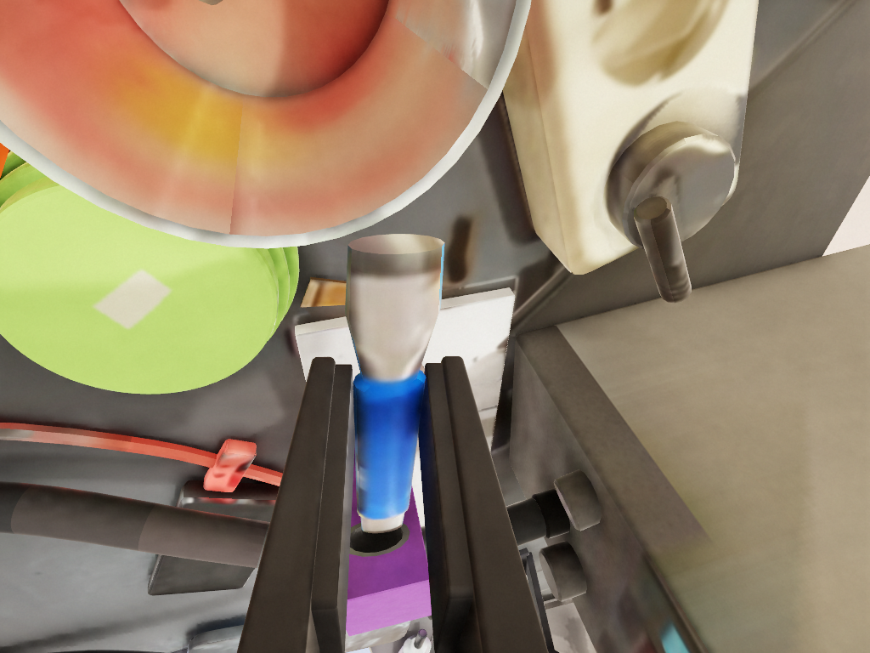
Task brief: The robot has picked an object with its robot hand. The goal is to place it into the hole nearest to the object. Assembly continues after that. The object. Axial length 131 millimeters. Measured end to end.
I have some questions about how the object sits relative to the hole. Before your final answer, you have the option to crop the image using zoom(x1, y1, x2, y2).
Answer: zoom(280, 400, 480, 600)
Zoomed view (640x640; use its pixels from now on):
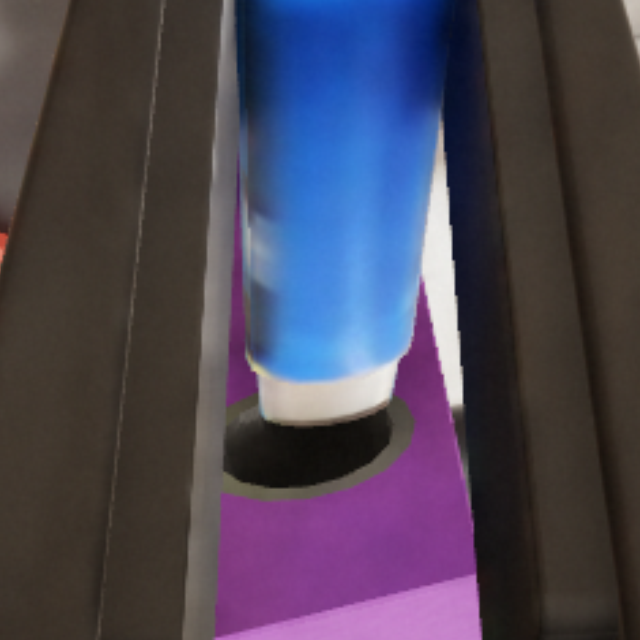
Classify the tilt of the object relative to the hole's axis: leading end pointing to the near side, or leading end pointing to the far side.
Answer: far side
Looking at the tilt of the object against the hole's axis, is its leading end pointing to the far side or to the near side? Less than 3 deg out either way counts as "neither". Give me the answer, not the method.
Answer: far side
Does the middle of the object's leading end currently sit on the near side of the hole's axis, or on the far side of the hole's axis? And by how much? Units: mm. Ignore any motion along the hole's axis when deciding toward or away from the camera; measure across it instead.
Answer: far side, 1.7 mm
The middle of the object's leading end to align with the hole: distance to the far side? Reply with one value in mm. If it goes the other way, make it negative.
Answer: -1.7
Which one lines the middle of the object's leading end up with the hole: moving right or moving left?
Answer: left
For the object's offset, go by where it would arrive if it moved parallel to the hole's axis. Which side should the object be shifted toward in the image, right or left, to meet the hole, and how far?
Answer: Left, 3.1 mm
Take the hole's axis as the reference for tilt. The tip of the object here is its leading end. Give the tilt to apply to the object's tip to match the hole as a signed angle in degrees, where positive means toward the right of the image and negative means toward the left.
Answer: +3.9°
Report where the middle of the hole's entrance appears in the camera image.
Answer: x=304, y=438
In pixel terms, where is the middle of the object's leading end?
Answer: x=326, y=404
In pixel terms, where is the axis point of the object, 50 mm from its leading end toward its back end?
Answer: x=336, y=239
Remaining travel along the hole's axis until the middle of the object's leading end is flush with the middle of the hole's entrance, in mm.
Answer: 2.3 mm
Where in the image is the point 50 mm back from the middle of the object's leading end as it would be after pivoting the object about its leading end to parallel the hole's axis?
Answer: x=263, y=126
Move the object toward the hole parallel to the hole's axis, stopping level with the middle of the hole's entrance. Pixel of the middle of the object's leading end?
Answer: x=328, y=414
